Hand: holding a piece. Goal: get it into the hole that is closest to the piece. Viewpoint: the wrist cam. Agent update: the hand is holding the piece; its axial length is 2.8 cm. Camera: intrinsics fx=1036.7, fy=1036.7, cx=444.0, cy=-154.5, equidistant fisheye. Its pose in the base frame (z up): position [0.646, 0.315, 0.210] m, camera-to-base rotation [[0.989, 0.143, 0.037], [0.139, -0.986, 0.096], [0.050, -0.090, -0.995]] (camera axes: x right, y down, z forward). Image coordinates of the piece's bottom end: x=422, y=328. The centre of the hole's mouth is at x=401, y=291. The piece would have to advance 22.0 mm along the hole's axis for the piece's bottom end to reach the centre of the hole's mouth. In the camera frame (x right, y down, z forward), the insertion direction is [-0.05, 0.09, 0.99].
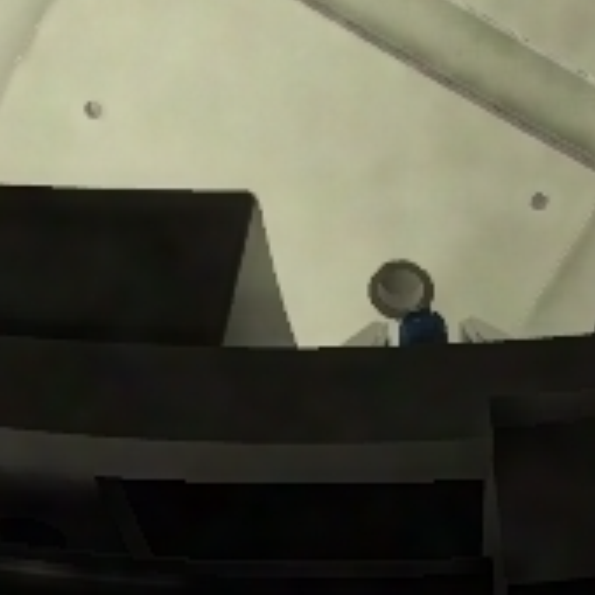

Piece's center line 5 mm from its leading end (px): x=423, y=340
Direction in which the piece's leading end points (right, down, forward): [-0.05, 0.00, 1.00]
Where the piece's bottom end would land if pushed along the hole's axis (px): x=419, y=287
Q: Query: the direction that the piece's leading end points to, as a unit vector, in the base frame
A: [-0.02, 0.08, -1.00]
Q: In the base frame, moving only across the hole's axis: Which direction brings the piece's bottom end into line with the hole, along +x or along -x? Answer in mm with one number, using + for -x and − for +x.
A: 3.4
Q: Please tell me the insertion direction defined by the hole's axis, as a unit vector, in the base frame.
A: [0.00, 0.00, -1.00]
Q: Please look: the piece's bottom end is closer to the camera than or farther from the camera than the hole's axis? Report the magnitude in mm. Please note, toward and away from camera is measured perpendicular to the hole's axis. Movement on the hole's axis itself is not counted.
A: Closer, 0.6 mm
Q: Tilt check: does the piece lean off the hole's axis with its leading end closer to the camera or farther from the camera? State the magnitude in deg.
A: Hard to tell from this view: probably between 23° closer and 6° farther. A closer look or another angle would help.
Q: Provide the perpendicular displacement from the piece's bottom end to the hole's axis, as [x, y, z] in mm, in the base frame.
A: [-3.4, -1.2, 0.0]
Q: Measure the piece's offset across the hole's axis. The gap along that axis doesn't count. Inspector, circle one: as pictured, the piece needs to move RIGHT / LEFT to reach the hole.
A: Left
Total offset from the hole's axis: 3.6 mm
